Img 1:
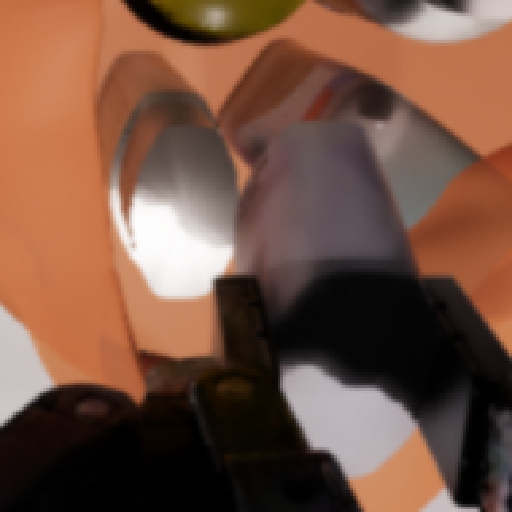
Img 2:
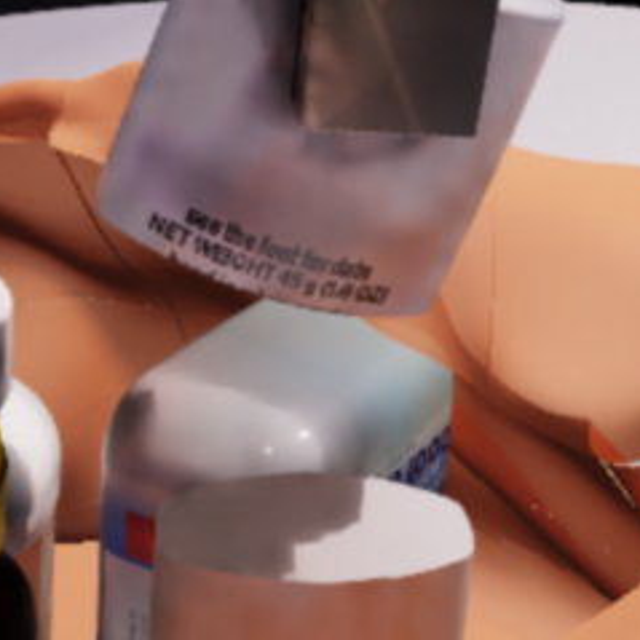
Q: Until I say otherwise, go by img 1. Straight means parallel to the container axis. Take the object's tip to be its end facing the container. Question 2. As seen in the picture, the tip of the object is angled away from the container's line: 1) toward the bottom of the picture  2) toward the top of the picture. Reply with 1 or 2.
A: 2

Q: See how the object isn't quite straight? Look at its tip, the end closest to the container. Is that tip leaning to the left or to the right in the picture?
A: Right

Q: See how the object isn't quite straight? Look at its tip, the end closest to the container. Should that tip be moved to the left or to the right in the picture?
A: Left

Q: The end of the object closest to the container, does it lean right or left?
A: It leans right.

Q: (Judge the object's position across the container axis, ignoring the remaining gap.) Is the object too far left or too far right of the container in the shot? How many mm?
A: Right, 19.6 mm

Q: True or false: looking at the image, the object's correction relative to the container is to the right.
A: False

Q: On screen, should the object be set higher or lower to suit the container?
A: lower

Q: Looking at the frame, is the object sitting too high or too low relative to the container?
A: Too high
